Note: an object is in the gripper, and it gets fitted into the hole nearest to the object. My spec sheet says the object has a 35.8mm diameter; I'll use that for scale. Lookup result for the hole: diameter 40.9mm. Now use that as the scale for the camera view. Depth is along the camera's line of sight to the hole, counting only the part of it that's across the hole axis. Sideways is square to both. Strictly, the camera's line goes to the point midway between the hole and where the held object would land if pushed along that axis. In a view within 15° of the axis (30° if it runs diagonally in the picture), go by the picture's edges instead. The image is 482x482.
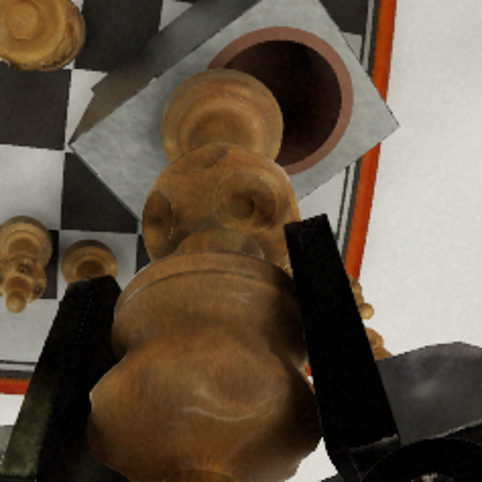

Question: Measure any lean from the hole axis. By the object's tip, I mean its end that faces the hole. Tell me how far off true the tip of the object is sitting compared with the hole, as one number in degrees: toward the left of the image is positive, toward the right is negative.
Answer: -5°
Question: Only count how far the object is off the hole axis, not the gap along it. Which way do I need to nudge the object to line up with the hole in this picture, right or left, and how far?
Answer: Right, 17.5 mm
